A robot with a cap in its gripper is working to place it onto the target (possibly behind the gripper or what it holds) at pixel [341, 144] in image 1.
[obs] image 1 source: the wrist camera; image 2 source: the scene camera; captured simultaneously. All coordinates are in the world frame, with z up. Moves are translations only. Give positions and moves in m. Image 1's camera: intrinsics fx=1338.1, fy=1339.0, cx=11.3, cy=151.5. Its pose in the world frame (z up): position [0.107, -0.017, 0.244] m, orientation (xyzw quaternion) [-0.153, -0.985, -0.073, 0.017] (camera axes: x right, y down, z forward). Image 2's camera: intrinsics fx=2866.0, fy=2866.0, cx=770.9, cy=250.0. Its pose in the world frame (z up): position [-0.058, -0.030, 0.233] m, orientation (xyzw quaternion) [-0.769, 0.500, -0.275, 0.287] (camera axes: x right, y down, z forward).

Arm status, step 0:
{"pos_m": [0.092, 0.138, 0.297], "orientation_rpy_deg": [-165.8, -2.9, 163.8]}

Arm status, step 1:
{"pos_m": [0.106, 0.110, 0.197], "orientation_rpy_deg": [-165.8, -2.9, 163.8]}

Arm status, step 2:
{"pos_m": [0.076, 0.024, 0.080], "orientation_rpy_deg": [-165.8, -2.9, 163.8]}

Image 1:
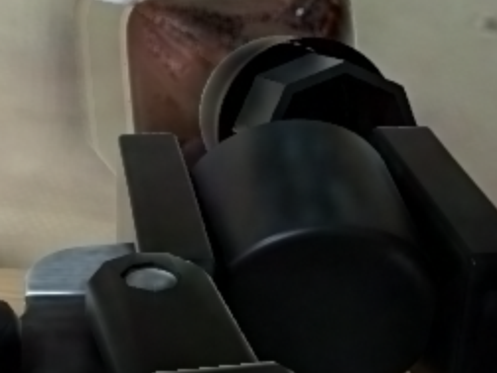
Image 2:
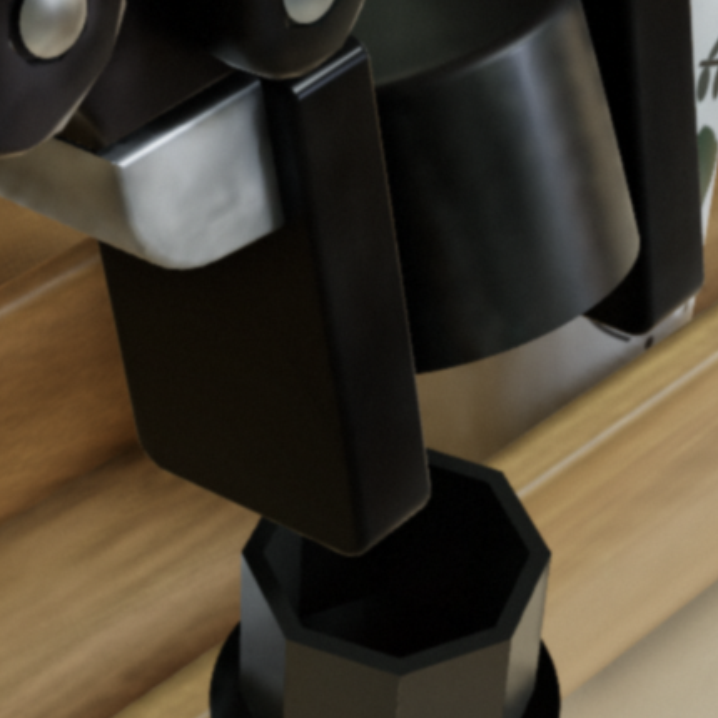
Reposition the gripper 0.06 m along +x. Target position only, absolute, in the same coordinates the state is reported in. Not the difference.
[0.136, 0.024, 0.080]
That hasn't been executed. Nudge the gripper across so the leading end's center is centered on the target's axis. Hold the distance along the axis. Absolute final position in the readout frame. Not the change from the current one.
[0.063, 0.022, 0.080]
